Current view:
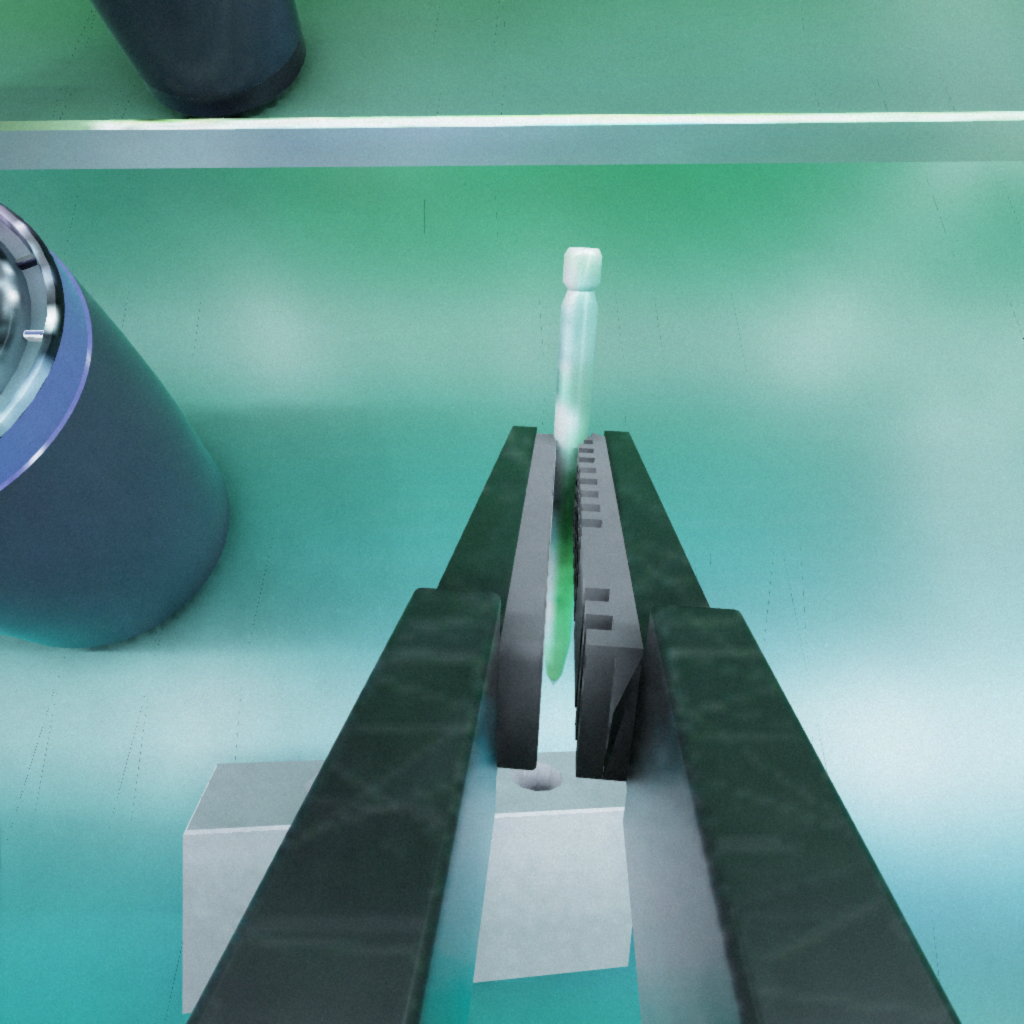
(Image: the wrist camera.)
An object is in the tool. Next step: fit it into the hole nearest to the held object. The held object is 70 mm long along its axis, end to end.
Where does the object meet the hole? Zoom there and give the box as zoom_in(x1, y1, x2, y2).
zoom_in(430, 480, 780, 830)
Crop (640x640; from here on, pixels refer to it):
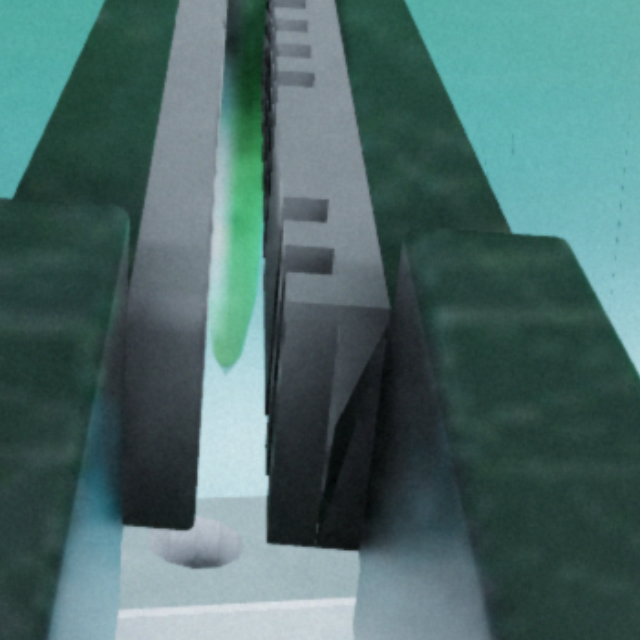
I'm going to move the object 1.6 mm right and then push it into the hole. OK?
No. That move goes the wrong way. Swing the object's tail end 18° to the far side, pivoting on its leading end. Move the object 1.6 mm left. Then push it straight in.
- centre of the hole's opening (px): [195, 541]
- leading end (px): [225, 376]
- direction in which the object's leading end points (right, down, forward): [-0.03, 0.90, 0.43]
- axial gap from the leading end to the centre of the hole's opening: 16.9 mm
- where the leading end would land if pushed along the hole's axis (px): [211, 544]
